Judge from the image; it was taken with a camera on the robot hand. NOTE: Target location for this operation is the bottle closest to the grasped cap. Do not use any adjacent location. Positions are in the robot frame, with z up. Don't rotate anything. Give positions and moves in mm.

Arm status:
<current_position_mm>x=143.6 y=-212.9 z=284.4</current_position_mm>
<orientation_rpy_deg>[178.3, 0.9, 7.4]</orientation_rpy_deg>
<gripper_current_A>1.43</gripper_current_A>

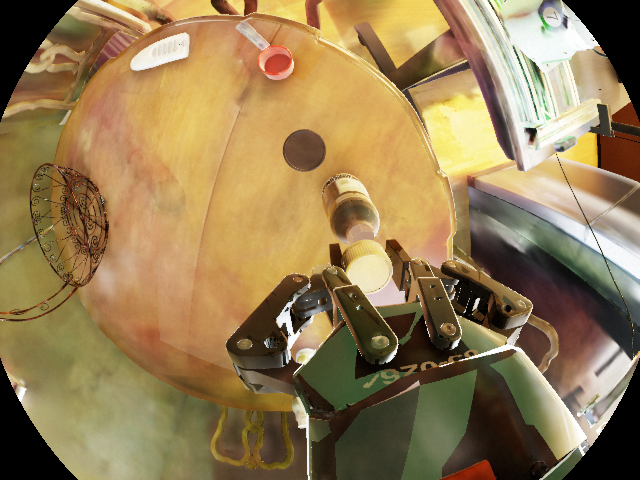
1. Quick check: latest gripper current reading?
1.43 A
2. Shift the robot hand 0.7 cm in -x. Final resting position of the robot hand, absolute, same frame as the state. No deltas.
x=136.6 y=-212.9 z=284.4
